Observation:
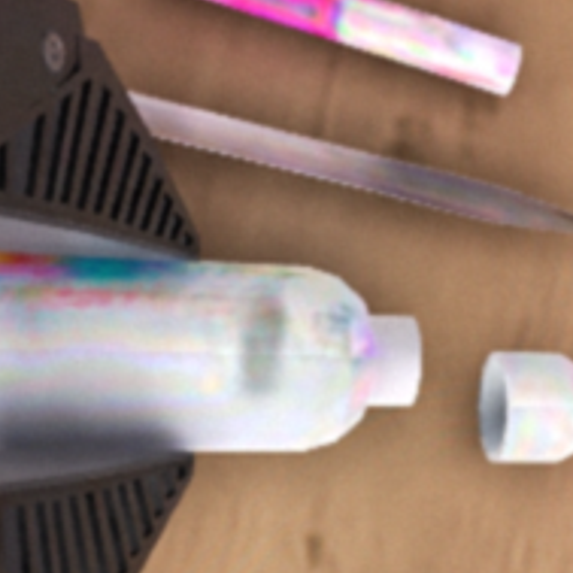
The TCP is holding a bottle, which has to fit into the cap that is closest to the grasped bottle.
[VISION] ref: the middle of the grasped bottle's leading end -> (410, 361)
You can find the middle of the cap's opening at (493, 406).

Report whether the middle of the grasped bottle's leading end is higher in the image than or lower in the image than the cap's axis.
higher
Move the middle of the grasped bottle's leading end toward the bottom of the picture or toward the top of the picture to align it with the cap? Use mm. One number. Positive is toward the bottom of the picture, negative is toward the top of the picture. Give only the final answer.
8
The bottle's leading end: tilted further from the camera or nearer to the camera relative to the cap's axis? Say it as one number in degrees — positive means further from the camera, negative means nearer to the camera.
0
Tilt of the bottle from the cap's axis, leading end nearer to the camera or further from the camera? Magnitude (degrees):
0°
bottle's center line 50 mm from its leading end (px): (102, 353)
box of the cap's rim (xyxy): [480, 360, 507, 453]
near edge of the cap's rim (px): (507, 407)
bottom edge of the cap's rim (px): (492, 453)
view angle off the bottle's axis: 77°
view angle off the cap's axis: 73°
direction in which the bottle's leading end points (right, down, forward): [0.93, 0.02, 0.37]
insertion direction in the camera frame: [0.93, 0.02, 0.36]
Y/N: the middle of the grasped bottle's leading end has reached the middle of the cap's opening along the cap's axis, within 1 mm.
no
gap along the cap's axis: 16 mm
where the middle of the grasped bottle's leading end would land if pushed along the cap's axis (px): (497, 363)
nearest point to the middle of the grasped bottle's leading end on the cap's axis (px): (406, 405)
